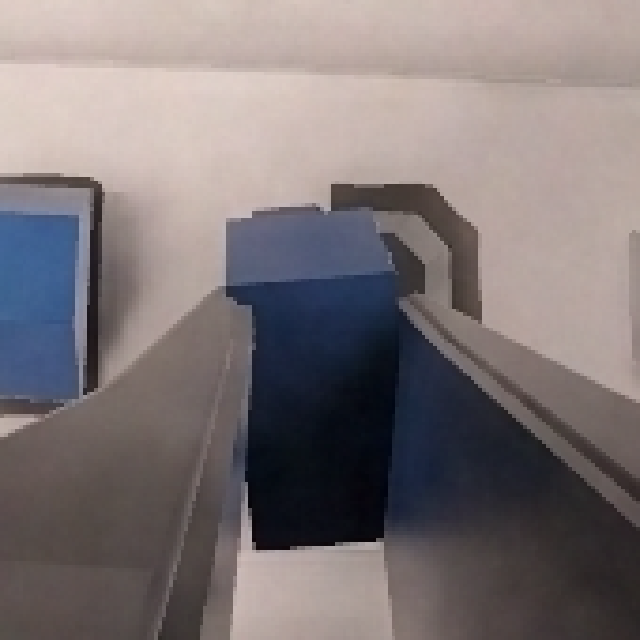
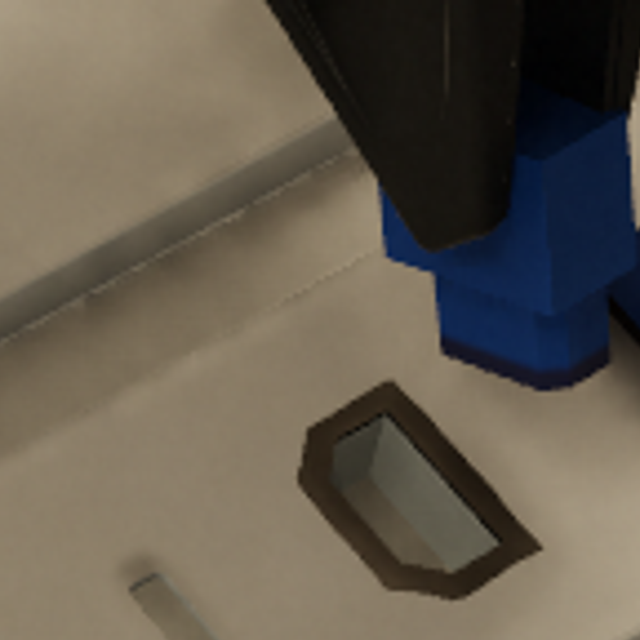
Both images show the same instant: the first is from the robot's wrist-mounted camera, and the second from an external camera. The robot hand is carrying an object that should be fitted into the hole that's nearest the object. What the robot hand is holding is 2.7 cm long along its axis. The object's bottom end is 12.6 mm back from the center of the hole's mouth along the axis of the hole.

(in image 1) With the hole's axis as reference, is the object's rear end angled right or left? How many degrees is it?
5 deg left
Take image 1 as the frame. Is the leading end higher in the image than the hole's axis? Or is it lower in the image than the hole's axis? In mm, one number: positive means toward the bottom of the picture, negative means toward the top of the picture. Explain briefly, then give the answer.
Leading end at (303, 294), hole at (405, 298)
Gap along the axis ≈ 12.6 mm
Pushed straight in, it lands at (286, 311)
Its miss has a component of 12.7 px toward the bottom of the picture
Scale that way ≈ 9.77 px/mm
Offset = 12.7 / 9.77 = 1.3 mm
Final answer: 1.3
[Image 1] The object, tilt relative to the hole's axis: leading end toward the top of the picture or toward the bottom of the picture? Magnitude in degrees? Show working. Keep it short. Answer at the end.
Leading end at (303, 294)
20 mm back along its center line: (316, 381)
If it were straight, that would be at (341, 256)
The difference has a component of 121.9 px toward the bottom of the picture
At about 13.18 px/mm, that's 121.9 / 13.18 = 9.2 mm
Its rear end leans asin(9.2 / 20) = 27° that way, so its leading end points toward the top of the picture
Final answer: 27 deg up
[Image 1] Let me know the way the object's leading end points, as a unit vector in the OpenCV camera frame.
[0.04, -0.22, 0.97]
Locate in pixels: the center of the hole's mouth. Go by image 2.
(405, 498)
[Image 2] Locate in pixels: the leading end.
(518, 355)
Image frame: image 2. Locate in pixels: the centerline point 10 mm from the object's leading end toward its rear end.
(510, 264)
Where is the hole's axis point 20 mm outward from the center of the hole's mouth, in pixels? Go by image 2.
(441, 380)
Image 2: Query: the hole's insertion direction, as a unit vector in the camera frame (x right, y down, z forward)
[-0.04, 0.48, 0.88]
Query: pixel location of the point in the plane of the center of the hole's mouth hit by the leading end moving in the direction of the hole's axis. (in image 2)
(494, 430)
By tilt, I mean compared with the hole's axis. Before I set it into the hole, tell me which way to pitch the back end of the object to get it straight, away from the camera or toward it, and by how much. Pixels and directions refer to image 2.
Toward the camera by 21°
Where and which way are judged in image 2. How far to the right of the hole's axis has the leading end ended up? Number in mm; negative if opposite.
6.2
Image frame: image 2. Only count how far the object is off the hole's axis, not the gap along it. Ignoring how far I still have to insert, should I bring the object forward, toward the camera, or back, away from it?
I should bring it forward.
